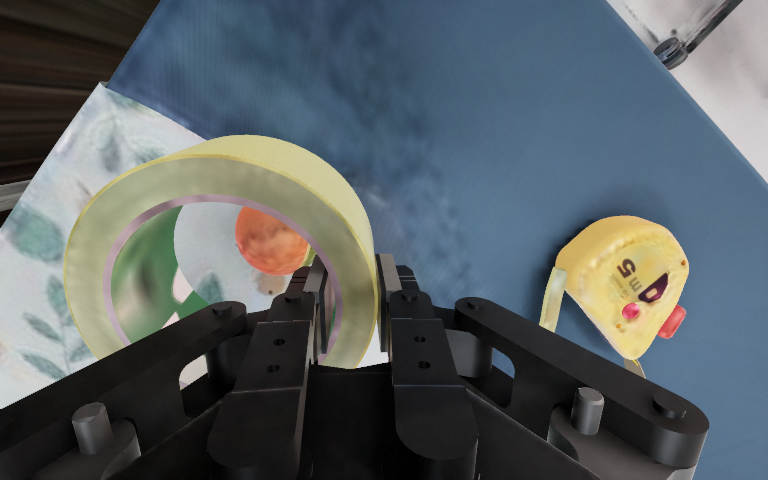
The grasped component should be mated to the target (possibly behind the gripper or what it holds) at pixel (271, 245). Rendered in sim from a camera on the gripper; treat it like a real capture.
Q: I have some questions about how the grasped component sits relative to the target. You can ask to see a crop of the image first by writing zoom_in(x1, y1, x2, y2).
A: zoom_in(100, 80, 410, 390)
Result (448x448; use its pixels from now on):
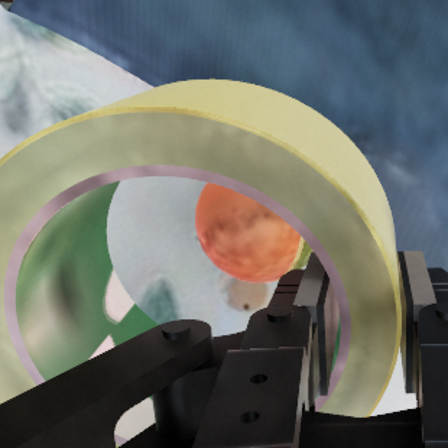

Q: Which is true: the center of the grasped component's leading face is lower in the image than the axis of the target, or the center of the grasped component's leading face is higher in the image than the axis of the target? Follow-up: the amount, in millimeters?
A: 3.4 mm higher

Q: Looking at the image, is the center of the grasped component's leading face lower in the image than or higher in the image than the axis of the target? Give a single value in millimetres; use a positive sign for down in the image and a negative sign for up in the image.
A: -3.4

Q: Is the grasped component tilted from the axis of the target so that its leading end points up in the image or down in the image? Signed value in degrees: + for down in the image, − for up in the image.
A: -4

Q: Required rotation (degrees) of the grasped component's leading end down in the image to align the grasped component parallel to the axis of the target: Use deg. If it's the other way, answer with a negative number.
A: 4

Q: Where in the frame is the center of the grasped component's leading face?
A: [230, 249]

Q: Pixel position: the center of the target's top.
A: [248, 239]

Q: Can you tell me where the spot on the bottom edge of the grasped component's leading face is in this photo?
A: [247, 386]

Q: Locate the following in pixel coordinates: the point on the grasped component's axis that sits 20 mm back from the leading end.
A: [213, 277]

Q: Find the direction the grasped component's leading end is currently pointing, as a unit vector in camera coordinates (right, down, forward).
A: [-0.06, -0.37, 0.93]

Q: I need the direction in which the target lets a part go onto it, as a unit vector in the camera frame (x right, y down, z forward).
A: [-0.06, -0.30, 0.95]

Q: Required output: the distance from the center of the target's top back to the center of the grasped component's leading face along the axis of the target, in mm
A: 19.9

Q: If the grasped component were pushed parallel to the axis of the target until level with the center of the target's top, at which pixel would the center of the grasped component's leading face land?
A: [244, 230]
